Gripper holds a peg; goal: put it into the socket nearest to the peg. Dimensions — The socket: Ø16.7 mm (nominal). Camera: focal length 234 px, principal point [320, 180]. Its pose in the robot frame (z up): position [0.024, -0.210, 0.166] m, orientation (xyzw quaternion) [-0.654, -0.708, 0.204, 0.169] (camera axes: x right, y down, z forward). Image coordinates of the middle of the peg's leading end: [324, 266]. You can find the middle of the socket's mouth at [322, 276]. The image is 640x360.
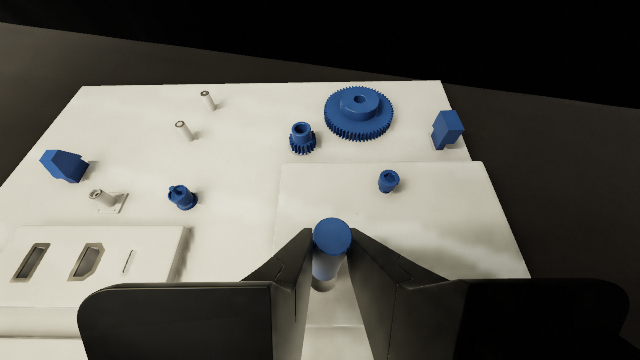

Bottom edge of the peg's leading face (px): [324, 281]
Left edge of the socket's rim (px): [308, 276]
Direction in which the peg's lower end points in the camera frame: [-0.05, 0.56, 0.83]
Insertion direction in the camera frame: [0.03, 0.51, 0.86]
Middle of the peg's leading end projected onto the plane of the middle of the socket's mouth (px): [324, 268]
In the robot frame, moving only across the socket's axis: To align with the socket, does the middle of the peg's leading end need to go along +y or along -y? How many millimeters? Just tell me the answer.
0.7 mm -y
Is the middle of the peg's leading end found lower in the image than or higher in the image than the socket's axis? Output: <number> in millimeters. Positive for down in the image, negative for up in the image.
-4.4
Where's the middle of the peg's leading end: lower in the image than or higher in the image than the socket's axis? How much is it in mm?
4.4 mm higher
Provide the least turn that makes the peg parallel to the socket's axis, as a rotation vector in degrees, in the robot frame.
[4, 4, 0]
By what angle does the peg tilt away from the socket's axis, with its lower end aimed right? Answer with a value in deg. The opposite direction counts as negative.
-5
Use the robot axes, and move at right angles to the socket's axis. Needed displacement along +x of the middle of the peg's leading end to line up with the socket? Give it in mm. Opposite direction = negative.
4.5
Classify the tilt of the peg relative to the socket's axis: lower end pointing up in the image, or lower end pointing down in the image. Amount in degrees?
3° down
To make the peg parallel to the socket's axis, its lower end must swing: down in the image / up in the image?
Up
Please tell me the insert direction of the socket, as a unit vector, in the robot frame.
[0.00, 0.00, -1.00]
